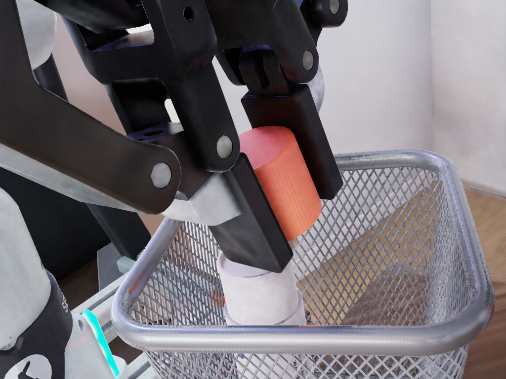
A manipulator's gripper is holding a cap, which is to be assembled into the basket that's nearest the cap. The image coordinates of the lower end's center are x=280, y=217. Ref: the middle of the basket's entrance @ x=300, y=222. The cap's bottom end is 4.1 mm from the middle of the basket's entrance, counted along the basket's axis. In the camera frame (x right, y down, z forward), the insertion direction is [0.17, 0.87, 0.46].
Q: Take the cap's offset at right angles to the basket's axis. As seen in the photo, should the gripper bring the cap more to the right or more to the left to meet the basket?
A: It should bring it more to the right.

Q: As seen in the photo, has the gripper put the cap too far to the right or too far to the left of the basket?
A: It has put it too far to the left.

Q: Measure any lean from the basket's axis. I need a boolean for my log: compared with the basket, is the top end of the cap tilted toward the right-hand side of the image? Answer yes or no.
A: no

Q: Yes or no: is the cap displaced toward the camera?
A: Yes

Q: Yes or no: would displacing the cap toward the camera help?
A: No
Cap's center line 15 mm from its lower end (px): x=262, y=178
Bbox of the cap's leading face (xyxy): [239, 190, 321, 247]
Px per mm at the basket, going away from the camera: 1.7
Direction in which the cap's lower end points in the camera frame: [0.37, 0.79, 0.49]
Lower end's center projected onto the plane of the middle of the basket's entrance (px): x=282, y=228
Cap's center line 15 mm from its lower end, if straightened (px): x=272, y=174
